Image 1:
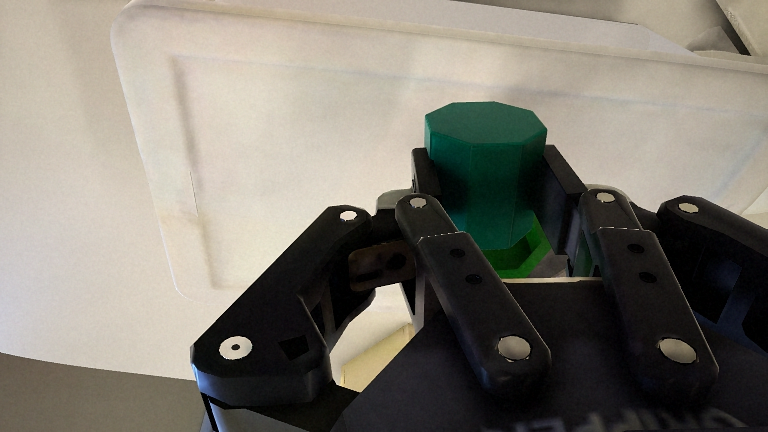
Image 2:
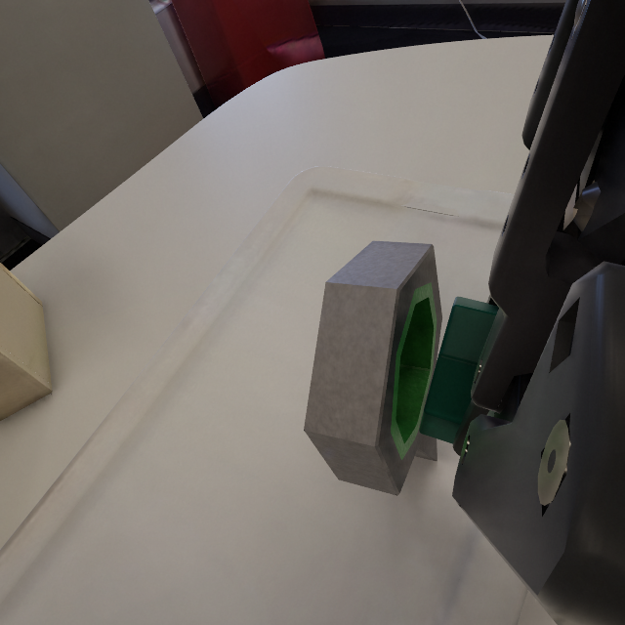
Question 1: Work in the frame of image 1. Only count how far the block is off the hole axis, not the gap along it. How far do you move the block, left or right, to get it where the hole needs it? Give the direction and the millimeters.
3.4 mm right
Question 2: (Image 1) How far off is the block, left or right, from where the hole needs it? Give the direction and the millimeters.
3.4 mm left
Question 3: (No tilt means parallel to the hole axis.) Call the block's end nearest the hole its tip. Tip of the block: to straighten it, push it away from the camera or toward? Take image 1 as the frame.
Away
